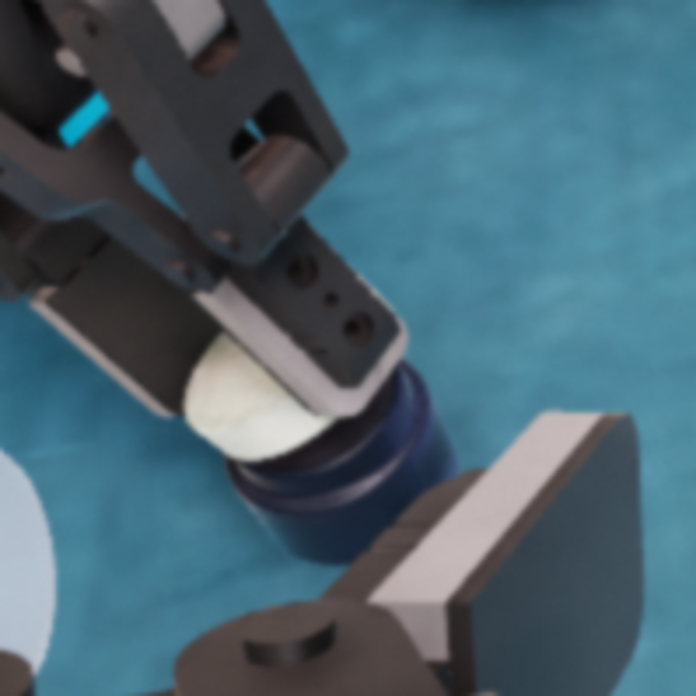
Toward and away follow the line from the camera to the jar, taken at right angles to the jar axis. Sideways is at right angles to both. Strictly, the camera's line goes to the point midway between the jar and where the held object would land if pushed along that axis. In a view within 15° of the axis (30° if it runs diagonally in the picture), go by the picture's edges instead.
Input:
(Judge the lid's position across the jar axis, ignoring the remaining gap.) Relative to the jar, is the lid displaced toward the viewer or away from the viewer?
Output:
Toward the viewer

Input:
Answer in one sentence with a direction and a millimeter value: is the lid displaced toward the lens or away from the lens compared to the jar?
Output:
It is displaced 2.5 mm toward the lens.

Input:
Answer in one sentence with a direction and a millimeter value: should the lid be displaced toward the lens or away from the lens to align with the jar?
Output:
It should be displaced 2.5 mm away from the lens.

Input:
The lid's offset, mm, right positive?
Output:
1.9 mm

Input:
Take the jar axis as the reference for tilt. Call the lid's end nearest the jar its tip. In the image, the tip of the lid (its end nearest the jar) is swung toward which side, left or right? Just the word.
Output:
right

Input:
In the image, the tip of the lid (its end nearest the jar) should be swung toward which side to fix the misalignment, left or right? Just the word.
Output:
left

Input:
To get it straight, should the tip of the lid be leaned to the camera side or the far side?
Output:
Lean it 20° to the far side.
